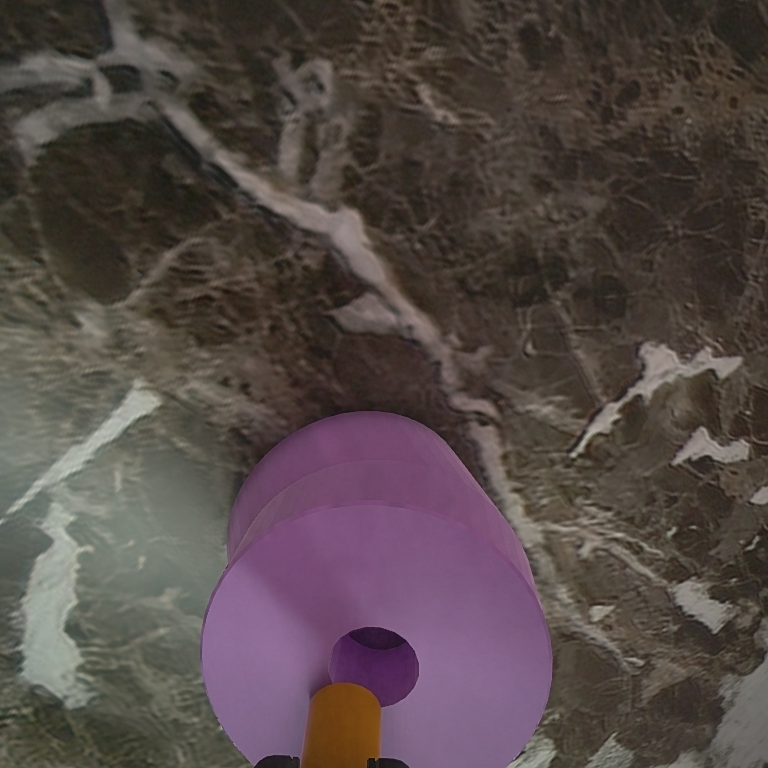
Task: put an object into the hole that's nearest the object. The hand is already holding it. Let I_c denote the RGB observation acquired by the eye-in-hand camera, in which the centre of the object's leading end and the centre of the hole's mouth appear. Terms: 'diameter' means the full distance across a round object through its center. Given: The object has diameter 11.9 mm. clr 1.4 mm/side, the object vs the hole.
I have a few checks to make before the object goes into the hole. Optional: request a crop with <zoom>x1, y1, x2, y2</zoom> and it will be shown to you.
<zoom>180, 478, 470, 768</zoom>
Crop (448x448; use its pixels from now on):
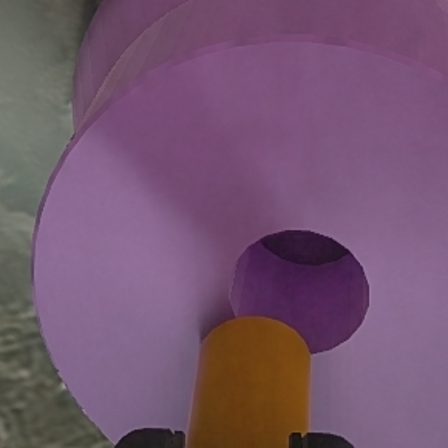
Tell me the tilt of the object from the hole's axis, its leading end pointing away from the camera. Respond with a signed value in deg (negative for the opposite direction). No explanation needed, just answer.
-5
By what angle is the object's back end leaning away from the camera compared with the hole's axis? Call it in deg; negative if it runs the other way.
5
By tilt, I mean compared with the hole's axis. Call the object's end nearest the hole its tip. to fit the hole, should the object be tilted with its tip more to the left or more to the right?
right
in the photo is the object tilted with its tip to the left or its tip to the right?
left
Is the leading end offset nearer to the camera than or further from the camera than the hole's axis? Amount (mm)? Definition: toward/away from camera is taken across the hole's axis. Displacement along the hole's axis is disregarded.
7.5 mm further
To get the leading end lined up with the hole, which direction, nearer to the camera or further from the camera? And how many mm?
7.5 mm nearer
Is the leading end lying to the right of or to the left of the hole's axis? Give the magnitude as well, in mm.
3.6 mm left
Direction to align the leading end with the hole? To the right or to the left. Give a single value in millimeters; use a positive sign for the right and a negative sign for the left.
3.6
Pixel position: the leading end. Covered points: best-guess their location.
[255, 353]
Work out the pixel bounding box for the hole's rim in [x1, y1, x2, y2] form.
[229, 230, 369, 354]
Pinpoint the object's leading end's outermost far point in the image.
[248, 397]
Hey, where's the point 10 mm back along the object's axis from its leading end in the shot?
[248, 429]
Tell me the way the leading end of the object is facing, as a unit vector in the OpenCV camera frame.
[0.01, -0.32, 0.95]
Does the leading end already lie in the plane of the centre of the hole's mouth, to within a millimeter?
Yes
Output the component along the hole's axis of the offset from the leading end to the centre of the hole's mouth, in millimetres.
0.7
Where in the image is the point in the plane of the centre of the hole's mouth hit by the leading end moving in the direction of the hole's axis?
[255, 349]
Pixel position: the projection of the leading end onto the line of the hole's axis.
[298, 297]
